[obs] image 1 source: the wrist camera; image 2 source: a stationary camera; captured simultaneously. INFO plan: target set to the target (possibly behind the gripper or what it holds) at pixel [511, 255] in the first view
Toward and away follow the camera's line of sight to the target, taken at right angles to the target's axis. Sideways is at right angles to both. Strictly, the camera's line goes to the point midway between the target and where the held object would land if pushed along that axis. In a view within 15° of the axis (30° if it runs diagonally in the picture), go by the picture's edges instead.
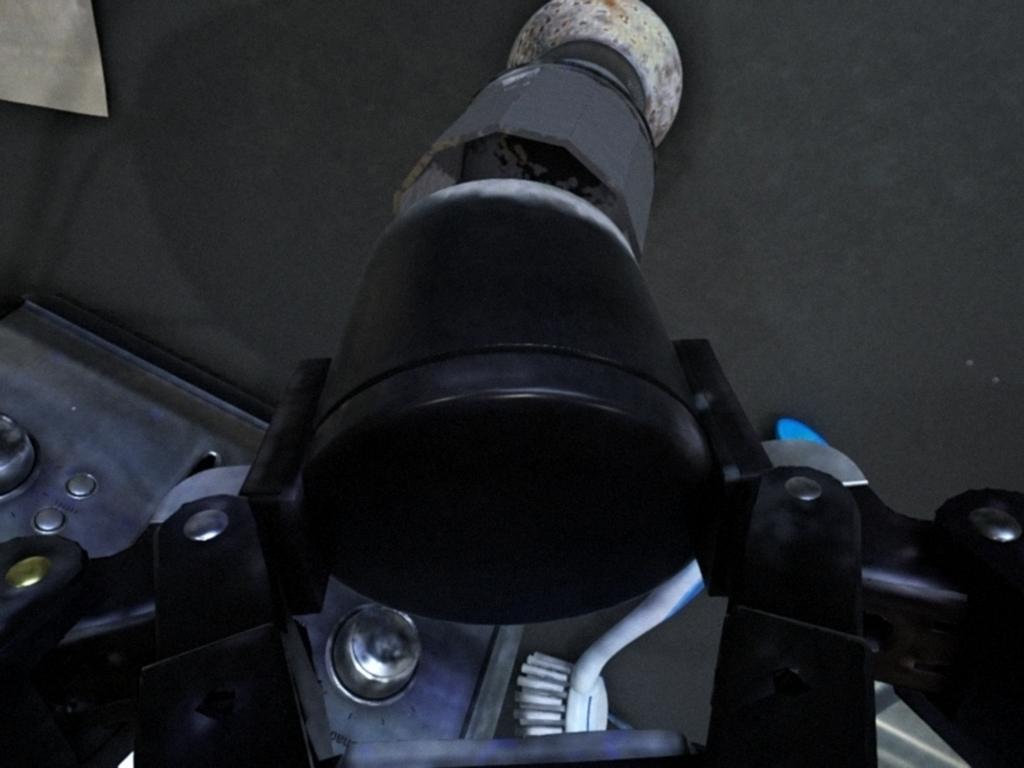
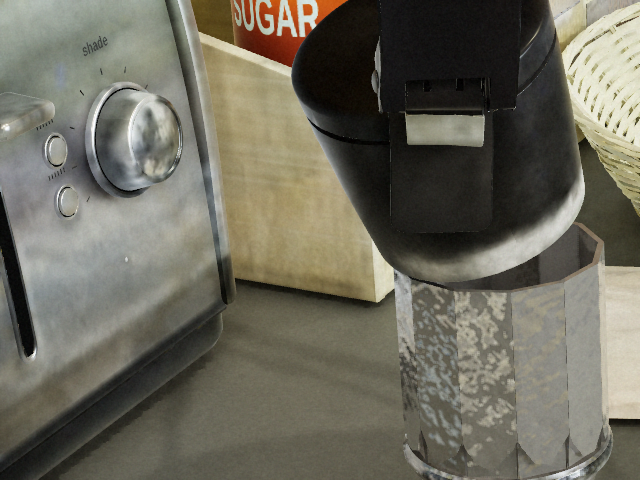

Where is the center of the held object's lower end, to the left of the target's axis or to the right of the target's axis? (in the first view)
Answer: right

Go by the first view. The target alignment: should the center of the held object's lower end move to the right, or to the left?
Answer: left

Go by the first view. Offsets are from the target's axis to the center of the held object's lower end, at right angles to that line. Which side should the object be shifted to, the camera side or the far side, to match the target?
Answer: The camera side, 3 mm.

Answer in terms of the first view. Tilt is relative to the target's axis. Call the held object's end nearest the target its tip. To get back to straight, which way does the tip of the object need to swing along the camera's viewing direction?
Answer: Away from the camera

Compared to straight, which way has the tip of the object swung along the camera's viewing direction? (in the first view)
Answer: Toward the camera

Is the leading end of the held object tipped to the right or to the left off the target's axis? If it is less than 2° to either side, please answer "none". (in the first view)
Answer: left

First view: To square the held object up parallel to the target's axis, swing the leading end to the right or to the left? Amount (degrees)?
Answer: right, 17°
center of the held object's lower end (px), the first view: (501, 294)
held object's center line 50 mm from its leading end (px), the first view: (505, 528)
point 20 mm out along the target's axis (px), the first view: (486, 303)
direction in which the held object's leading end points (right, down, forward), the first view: [-0.02, -0.74, 0.68]
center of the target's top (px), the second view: (498, 250)
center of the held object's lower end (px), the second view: (480, 214)
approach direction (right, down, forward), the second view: [0.07, 0.92, 0.38]
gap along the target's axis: 9 mm
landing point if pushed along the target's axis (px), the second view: (482, 251)
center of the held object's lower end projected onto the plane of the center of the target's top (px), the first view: (511, 272)
